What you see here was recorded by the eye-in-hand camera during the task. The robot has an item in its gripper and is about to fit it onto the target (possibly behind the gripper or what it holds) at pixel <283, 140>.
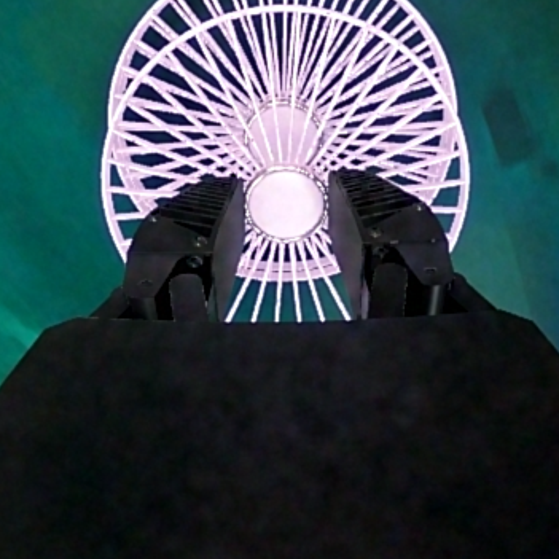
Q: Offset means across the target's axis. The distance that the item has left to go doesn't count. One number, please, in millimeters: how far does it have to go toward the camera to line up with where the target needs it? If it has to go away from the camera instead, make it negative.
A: +18.8 mm
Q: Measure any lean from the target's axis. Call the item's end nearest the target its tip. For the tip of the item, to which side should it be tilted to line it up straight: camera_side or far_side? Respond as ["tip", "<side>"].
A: ["tip", "camera_side"]
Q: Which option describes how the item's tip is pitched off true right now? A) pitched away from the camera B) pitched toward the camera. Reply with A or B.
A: A
